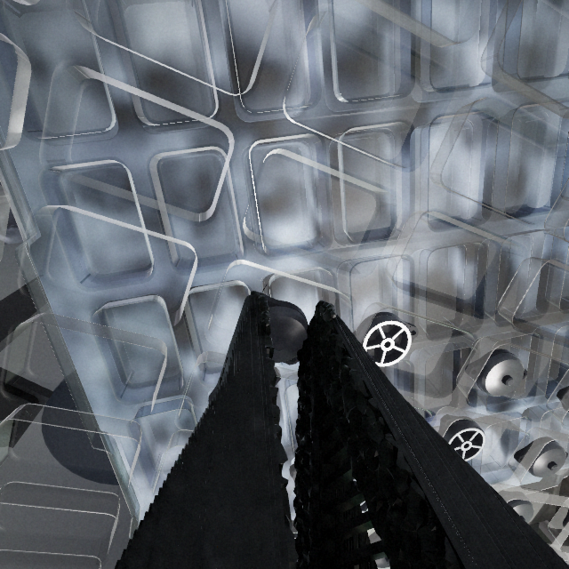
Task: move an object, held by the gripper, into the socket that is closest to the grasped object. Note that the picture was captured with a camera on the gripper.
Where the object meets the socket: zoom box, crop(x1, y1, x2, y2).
crop(150, 190, 420, 460)
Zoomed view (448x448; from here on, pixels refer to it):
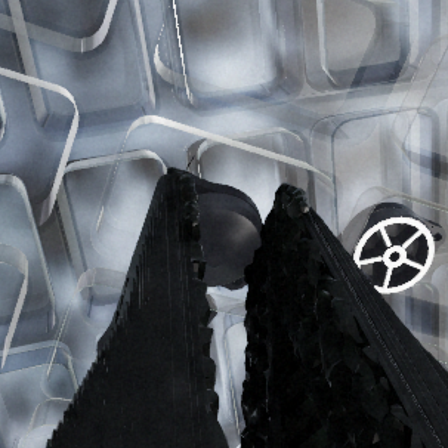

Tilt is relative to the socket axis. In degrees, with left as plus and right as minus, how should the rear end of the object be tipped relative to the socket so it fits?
-4.7°

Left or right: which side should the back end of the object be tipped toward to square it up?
Right

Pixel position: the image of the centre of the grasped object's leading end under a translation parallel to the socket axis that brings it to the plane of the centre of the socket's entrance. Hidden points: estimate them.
x=204, y=218

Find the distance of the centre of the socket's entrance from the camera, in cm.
11.1 cm

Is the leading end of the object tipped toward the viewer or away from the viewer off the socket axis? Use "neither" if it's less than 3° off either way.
toward

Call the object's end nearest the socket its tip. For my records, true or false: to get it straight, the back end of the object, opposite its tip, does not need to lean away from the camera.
True

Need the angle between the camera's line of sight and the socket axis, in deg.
26.7°

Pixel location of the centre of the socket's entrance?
x=219, y=214

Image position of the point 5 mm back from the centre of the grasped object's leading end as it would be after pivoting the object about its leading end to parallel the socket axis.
x=212, y=242

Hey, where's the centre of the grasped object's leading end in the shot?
x=208, y=229

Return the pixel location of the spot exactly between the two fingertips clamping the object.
x=223, y=202

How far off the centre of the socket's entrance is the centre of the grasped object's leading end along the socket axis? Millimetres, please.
4.5 mm

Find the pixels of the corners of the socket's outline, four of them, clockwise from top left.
x=132, y=115, x=347, y=180, x=294, y=299, x=87, y=250

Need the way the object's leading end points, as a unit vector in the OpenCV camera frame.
[-0.14, -0.49, 0.86]

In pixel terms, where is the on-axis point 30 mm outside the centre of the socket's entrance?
x=256, y=305

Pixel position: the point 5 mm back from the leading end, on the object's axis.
x=211, y=246
